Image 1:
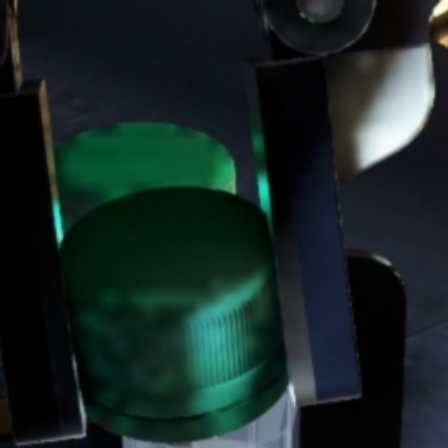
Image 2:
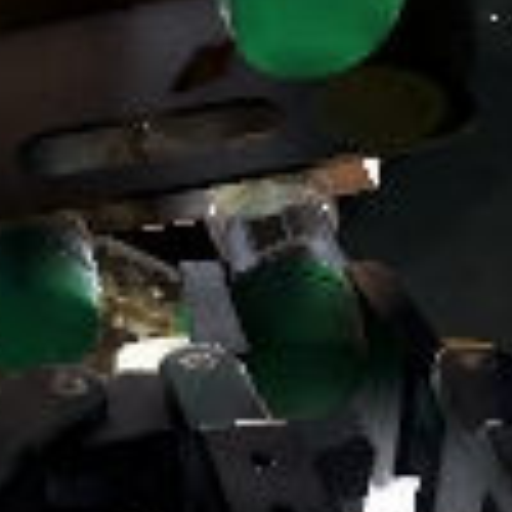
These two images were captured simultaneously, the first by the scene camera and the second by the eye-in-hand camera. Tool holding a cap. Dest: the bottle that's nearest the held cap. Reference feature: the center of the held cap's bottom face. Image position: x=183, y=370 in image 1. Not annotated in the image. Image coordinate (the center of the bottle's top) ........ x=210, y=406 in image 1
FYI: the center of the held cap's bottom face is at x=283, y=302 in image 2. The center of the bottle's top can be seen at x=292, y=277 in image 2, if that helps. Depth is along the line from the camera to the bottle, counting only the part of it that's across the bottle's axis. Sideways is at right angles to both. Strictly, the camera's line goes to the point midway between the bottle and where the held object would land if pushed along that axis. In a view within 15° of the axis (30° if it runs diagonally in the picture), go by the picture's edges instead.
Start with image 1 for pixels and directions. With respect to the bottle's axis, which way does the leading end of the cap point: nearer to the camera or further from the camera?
Further
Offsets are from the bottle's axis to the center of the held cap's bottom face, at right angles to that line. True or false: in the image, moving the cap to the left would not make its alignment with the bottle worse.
False
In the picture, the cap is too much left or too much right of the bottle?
Too much left
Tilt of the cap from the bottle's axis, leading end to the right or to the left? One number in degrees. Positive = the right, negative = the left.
4.9
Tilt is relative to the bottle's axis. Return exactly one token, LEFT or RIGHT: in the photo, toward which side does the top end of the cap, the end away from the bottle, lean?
LEFT
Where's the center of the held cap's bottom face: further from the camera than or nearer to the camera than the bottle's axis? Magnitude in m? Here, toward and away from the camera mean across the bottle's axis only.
Nearer, 0.001 m
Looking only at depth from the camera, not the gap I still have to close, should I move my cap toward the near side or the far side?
Toward the far side.
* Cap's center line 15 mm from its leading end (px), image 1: x=170, y=266
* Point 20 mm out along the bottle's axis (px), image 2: x=321, y=358
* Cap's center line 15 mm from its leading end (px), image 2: x=294, y=371
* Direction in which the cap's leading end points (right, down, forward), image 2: [0.02, -0.76, 0.65]
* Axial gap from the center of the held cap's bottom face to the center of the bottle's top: 0.006 m
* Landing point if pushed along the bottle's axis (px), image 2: x=276, y=280
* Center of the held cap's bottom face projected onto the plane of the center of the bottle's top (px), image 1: x=184, y=412
